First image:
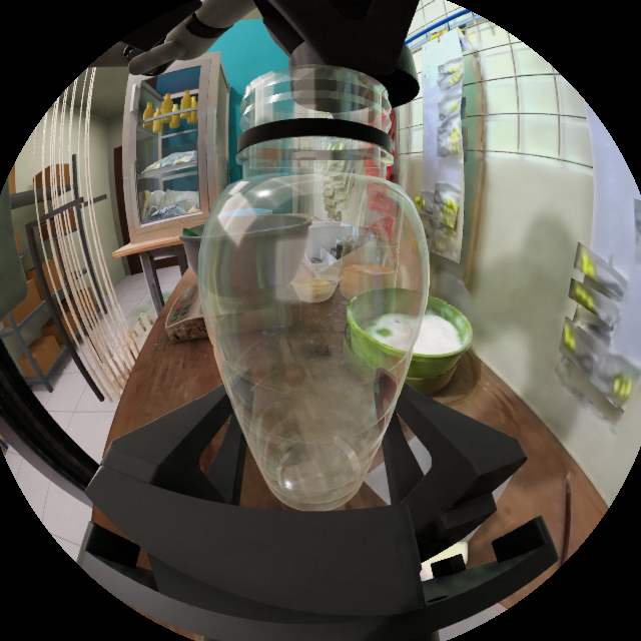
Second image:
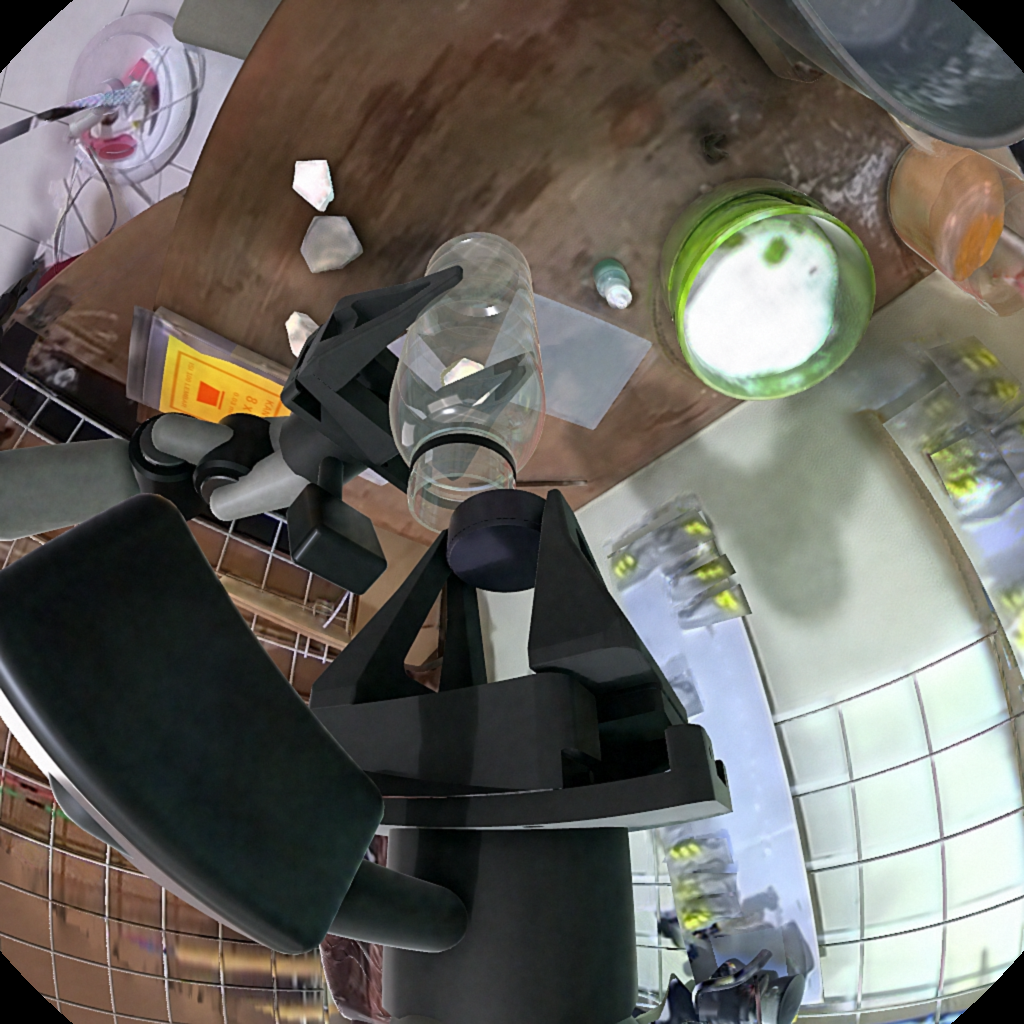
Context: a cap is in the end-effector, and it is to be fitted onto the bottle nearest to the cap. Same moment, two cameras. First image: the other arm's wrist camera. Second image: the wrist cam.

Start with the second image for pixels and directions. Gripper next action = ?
Tilt the cap's rear end 7.1° to the far side, pivoting on its leading end. Move the cap 15.5 mm left and 3.0 mm to the near side. Then slide it straight on.
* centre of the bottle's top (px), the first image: (315, 95)
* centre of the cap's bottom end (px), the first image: (355, 92)
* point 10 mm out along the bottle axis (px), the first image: (316, 66)
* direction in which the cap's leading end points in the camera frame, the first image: [0.09, 0.88, 0.46]
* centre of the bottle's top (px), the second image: (460, 508)
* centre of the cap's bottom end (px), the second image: (505, 529)
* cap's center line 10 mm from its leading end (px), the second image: (505, 552)
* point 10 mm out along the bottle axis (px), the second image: (459, 532)
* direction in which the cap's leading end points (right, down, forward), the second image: [-0.02, -0.73, 0.68]
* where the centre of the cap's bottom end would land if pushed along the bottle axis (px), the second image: (505, 514)
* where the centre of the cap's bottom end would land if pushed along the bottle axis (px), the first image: (355, 109)
